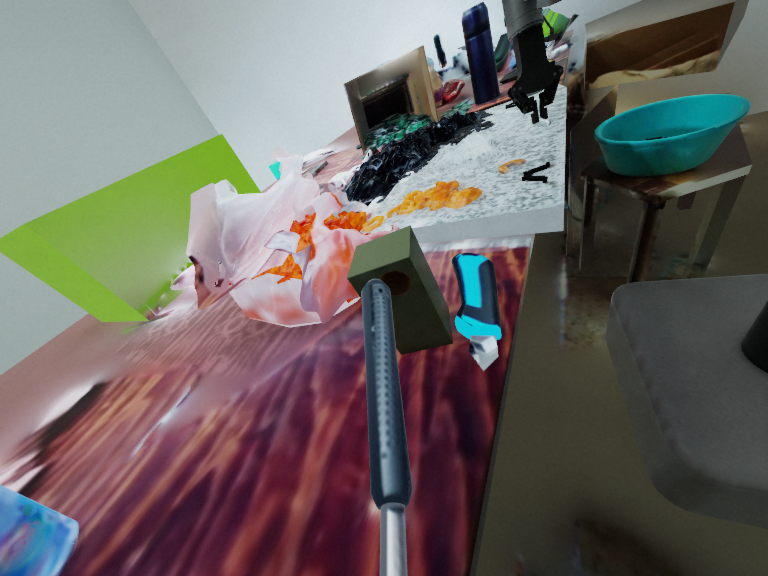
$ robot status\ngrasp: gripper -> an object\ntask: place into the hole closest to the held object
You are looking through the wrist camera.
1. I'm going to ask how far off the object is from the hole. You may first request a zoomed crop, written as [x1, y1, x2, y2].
[310, 250, 450, 390]
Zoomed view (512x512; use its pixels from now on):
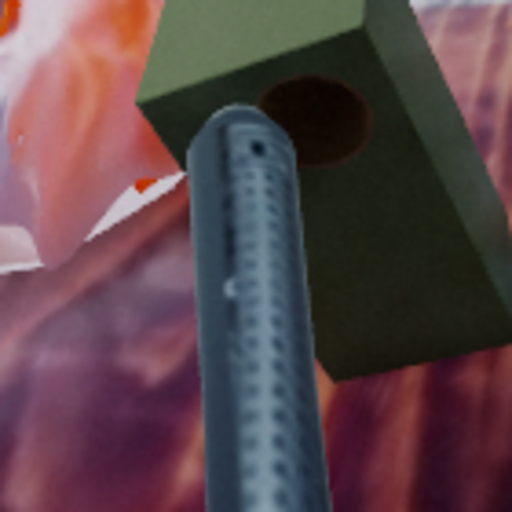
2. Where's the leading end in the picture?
(239, 129)
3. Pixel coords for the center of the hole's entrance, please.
(311, 122)
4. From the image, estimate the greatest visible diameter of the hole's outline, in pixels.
114
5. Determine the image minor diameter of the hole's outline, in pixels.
87
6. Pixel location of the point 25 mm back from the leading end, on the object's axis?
(242, 203)
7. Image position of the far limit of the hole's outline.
(305, 164)
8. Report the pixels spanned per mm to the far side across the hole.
3.4
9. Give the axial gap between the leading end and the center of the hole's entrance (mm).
3.4
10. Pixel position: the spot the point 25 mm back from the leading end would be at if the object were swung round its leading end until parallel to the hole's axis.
(226, 209)
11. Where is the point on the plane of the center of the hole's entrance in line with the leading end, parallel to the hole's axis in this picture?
(241, 120)
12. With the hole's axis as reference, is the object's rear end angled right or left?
right
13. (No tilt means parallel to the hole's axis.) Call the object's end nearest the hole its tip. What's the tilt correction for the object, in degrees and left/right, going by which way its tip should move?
7° right
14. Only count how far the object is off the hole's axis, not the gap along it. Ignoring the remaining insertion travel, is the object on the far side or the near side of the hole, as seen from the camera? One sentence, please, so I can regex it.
It is on the far side.
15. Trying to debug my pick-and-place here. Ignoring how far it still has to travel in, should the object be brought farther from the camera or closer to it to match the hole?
Closer
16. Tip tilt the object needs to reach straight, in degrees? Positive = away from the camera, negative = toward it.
-4°
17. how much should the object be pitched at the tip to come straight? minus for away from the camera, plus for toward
+4°
